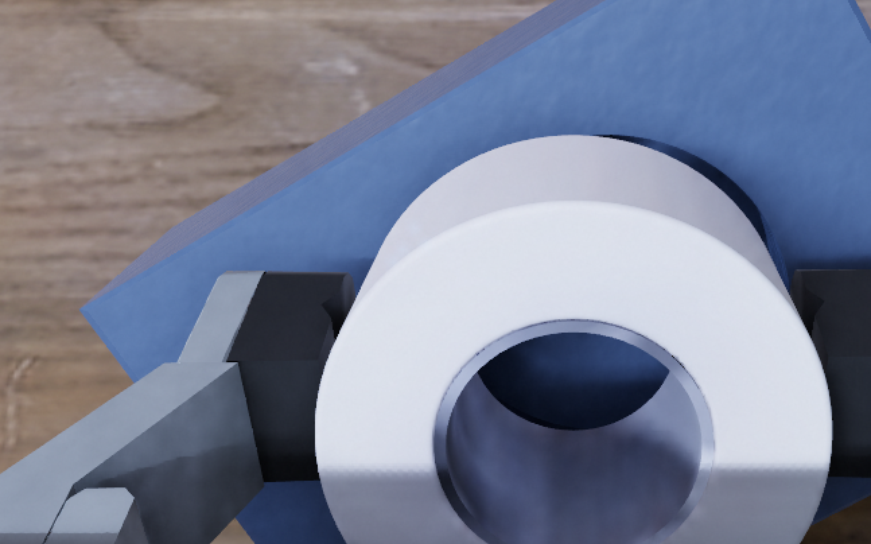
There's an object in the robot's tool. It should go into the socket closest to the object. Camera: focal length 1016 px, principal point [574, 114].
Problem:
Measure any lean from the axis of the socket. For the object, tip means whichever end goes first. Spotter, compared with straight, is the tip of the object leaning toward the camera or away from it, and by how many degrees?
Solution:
Toward the camera, 2°

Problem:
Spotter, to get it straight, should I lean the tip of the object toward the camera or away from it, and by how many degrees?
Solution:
Away from the camera, 2°

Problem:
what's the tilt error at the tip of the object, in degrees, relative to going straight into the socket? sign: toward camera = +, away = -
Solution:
+2°

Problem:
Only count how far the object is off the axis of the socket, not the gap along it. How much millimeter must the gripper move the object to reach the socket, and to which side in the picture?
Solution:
4.6 mm to the right

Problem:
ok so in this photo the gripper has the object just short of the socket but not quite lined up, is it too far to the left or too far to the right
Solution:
too far to the left

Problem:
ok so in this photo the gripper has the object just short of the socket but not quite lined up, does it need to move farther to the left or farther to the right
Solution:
farther to the right

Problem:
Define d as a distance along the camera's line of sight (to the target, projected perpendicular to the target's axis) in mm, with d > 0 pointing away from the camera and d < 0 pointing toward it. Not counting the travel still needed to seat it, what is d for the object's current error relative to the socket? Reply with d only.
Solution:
-5.9

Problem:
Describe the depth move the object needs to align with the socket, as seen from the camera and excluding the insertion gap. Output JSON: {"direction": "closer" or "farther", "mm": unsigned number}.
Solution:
{"direction": "farther", "mm": 5.9}

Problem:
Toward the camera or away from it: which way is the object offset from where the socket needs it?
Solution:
Toward
